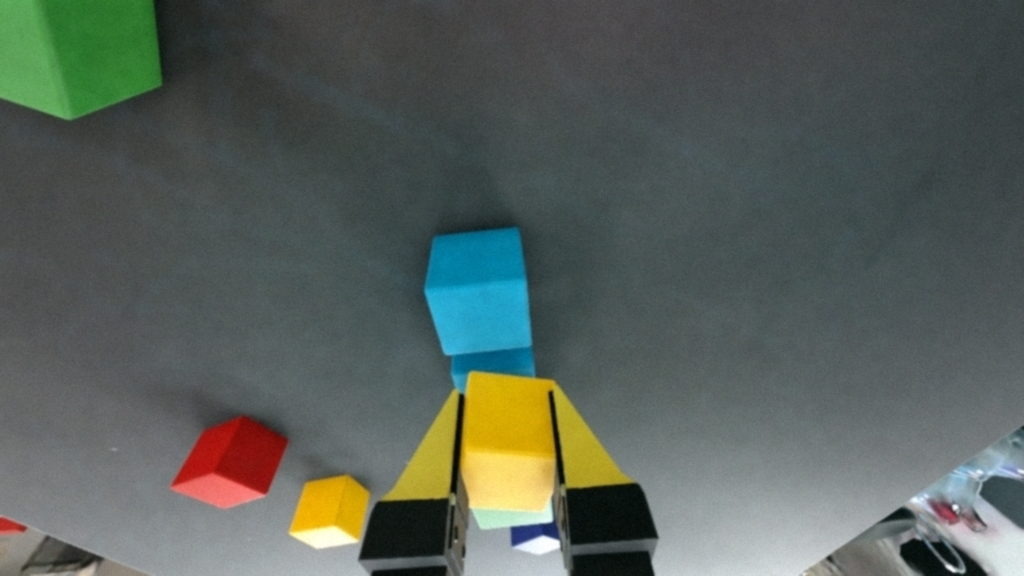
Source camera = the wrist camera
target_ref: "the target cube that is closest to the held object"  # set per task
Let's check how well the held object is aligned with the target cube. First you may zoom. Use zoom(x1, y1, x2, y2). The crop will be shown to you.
zoom(370, 290, 630, 550)
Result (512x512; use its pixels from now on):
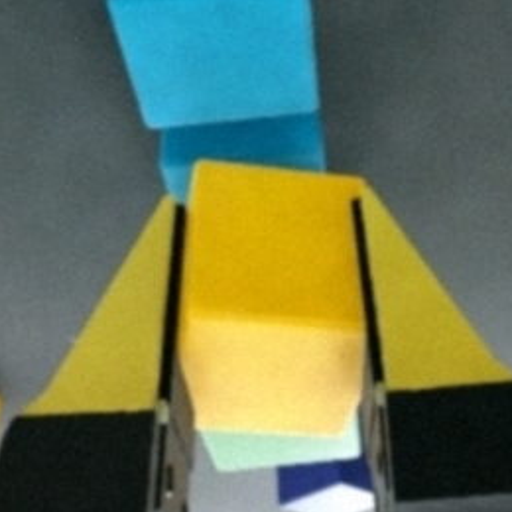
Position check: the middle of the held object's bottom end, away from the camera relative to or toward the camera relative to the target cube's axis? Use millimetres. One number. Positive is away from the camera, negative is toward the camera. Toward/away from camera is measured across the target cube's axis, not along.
-4.1
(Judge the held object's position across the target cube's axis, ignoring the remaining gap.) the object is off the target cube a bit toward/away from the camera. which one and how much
toward, 4.1 mm
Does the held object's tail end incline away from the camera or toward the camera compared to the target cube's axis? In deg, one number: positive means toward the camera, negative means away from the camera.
8
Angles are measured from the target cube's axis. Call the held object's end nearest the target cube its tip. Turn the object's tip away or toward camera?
toward
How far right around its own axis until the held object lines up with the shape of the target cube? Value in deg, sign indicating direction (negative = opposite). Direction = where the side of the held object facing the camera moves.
-17
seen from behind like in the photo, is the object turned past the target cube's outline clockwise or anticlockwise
clockwise
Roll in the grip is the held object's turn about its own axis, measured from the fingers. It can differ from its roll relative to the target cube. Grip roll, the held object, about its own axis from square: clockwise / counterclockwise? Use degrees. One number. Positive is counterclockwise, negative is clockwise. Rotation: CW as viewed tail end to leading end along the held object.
-16
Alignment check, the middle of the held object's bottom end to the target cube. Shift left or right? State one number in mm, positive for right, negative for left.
-2.8
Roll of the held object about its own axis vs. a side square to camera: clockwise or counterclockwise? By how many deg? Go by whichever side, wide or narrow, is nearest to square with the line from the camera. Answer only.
clockwise, 12°
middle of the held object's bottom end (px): (266, 224)
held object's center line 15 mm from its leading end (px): (269, 296)
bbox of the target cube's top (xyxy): [157, 147, 331, 254]
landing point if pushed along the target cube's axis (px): (264, 191)
